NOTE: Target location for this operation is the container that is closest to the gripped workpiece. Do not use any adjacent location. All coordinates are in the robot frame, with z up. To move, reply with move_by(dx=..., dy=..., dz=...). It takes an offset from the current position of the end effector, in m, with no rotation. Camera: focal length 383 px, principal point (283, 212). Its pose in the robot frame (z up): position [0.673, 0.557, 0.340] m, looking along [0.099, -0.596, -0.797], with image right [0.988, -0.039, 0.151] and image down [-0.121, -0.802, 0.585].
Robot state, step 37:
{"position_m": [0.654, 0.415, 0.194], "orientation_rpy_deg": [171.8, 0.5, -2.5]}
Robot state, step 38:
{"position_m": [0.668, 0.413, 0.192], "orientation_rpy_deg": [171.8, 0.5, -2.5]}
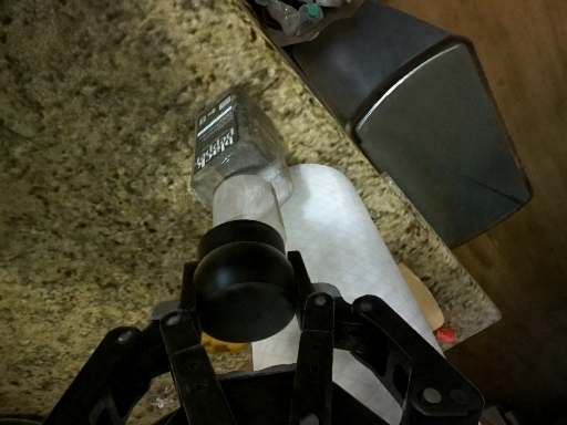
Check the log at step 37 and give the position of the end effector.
[0.654, 0.415, 0.194]
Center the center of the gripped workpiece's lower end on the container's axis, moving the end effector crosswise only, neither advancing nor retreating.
move_by(dx=0.006, dy=-0.002, dz=0.000)
